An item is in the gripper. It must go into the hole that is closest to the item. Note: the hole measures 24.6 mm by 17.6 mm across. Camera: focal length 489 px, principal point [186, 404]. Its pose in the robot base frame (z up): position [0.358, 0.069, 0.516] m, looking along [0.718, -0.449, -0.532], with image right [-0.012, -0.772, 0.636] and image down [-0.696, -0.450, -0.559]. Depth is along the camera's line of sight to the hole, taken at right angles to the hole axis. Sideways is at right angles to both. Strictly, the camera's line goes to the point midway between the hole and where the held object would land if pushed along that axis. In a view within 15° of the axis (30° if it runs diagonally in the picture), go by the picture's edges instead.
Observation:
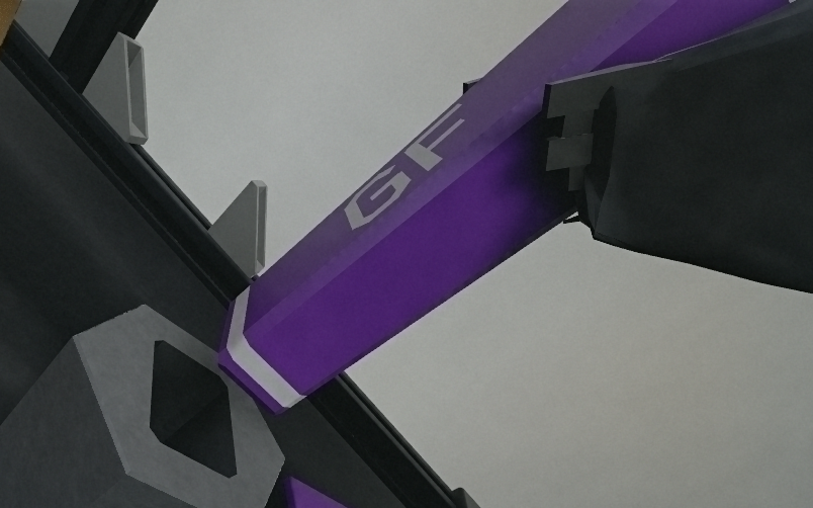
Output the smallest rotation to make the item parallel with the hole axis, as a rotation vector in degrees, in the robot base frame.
[-3, 0, 0]
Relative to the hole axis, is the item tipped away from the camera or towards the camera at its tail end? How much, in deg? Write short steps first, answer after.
If it were straight, the item would be seen about 67° from end-on
It's seen about 68° from end-on
Its tail end leans 68 - 67 = 1° away from the camera, so its leading end points towards the camera
Answer: 1 deg away
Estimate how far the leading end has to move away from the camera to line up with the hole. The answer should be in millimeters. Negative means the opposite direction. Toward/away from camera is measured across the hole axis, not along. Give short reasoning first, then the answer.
Leading end at [247, 360], hole at [194, 404]
Gap along the axis ≈ 12.5 mm
Pushed straight in, it lands at [195, 405]
Its miss has a component of 0.6 px away from the camera
Scale that way ≈ 3.08 px/mm
Offset = 0.6 / 3.08 = 0.2 mm
Answer: -0.2
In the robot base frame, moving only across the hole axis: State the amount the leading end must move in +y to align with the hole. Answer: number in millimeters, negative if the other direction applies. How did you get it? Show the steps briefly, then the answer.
Move down in the image ≈ -0.2 mm, along [-0.54, -0.84, 0.00]
Move away from the camera ≈ -0.2 mm, along [0.84, -0.54, 0.00]
y: -0.2 × -0.84 + -0.2 × -0.54 = 0.3 mm
Answer: 0.3
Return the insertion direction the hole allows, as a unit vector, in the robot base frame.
[0.00, 0.00, -1.00]
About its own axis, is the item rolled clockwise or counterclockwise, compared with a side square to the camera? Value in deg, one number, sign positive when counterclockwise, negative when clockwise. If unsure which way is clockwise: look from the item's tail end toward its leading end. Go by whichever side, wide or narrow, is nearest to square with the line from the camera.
20
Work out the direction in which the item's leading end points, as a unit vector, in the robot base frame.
[0.00, 0.05, -1.00]
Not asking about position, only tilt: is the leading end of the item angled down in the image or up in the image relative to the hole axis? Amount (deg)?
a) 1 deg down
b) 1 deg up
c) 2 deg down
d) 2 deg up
d
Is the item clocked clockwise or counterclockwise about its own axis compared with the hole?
Clockwise
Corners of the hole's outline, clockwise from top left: [154, 334], [227, 380], [238, 483], [148, 436]
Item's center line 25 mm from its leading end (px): [389, 247]
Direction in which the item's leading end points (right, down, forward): [-0.67, 0.53, 0.51]
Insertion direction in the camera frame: [-0.64, 0.56, 0.53]
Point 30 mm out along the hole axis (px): [336, 281]
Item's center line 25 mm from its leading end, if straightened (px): [383, 241]
